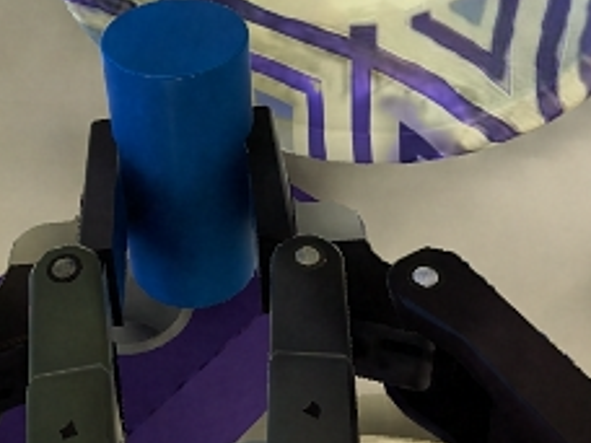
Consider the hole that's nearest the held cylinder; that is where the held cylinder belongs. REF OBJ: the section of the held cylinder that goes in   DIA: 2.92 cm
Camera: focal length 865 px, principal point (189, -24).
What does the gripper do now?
Swing the held cylinder's tail end 6.6° to the right, pivoting on its leading end. Shift the held cylinder 16 mm to the left and 6 mm away from the viewer. Then guide it straight in.
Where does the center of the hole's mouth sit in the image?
(123, 293)
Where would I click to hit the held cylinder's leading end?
(194, 258)
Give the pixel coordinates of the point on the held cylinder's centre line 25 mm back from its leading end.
(186, 173)
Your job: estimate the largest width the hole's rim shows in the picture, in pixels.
123
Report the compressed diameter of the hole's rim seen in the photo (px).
97
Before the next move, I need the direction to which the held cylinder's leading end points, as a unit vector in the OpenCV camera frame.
[0.07, 0.88, 0.47]
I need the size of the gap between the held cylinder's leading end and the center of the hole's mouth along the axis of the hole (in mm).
19
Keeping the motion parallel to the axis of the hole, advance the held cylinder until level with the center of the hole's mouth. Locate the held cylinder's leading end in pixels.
(190, 316)
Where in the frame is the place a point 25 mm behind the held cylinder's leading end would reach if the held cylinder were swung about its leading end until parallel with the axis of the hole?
(199, 172)
